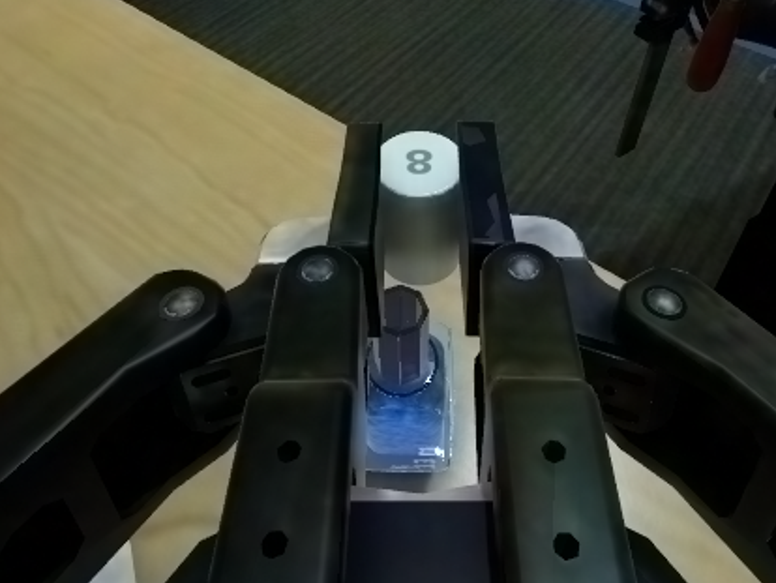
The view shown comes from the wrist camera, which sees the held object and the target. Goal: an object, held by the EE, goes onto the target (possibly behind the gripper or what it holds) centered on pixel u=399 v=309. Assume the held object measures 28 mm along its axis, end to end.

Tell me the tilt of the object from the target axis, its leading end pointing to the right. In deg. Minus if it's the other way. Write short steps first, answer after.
Leading end at (419, 250)
20 mm back along its center line: (419, 188)
If it were straight, that would be at (419, 189)
The difference has a component of 0.0 px to the right
At about 5.21 px/mm, that's 0.0 / 5.21 = 0.0 mm
Its top leans asin(0.0 / 20) = 0° that way
So: 0
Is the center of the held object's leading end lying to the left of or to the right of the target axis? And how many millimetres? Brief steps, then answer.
Leading end at (419, 250), target at (399, 309)
Gap along the axis ≈ 20.1 mm
Pushed straight on, it lands at (419, 300)
Its miss has a component of 20.8 px to the right
Scale that way ≈ 4.31 px/mm
Offset = 20.8 / 4.31 = 4.8 mm
So: Right, 4.8 mm
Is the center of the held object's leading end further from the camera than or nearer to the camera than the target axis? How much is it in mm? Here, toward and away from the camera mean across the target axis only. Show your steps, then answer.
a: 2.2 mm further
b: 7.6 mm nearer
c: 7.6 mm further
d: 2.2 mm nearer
Leading end at (419, 250), target at (399, 309)
Gap along the axis ≈ 20.1 mm
Pushed straight on, it lands at (419, 300)
Its miss has a component of 8.3 px further from the camera
Scale that way ≈ 3.84 px/mm
Offset = 8.3 / 3.84 = 2.2 mm
So: a
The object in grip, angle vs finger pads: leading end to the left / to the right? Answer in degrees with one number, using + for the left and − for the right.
0
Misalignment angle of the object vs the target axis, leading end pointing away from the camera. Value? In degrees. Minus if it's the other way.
-1
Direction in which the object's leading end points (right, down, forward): [0.01, 0.72, 0.69]
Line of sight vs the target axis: 30°
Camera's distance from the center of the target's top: 16.2 cm
